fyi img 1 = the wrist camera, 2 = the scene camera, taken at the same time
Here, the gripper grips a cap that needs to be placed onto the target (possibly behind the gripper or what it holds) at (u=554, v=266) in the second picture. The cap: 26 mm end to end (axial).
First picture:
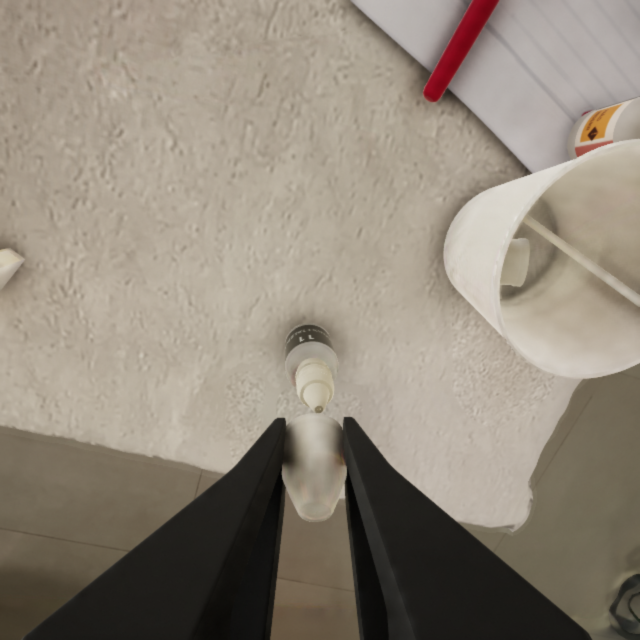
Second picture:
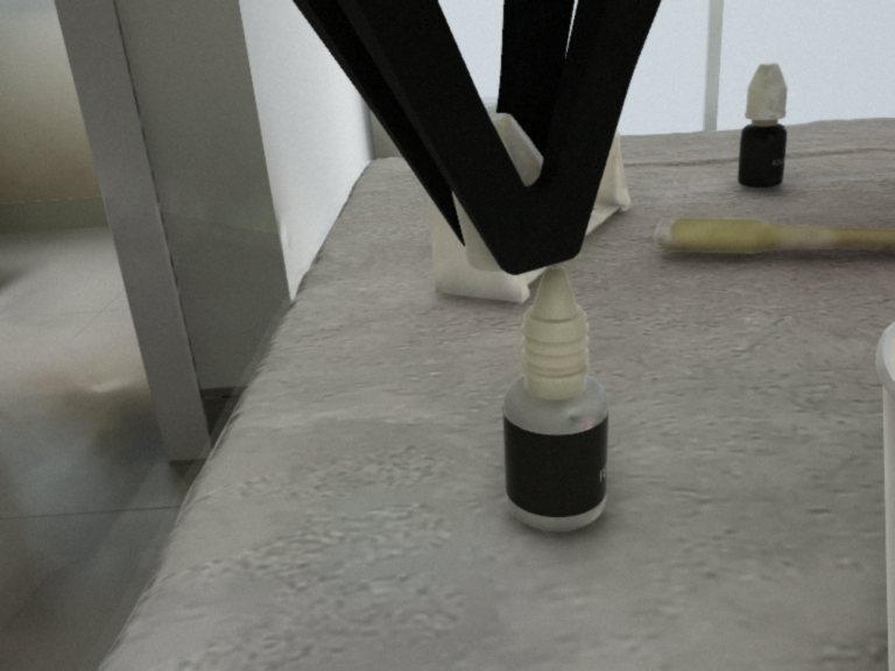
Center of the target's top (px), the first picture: (318, 409)
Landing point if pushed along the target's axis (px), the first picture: (312, 428)
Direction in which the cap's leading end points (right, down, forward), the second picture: [0.24, 0.88, 0.42]
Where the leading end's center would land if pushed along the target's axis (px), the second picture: (517, 269)
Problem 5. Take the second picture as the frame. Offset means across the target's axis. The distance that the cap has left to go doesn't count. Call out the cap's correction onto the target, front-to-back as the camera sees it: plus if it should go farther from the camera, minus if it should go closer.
+0.8 mm
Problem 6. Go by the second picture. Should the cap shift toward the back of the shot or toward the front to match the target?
Toward the back
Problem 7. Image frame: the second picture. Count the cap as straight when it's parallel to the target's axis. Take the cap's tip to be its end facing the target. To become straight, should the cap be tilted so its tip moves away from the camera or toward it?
It should be tilted so its tip moves toward the camera.
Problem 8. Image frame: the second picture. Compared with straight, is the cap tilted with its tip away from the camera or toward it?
It's tilted with its tip away from the camera.
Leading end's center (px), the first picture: (313, 435)
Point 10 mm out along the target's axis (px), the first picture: (320, 428)
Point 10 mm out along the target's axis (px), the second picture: (553, 216)
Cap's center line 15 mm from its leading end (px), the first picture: (314, 476)
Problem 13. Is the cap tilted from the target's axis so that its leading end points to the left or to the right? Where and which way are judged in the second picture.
Right
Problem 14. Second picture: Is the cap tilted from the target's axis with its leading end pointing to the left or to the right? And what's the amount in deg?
10° right
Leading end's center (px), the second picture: (516, 250)
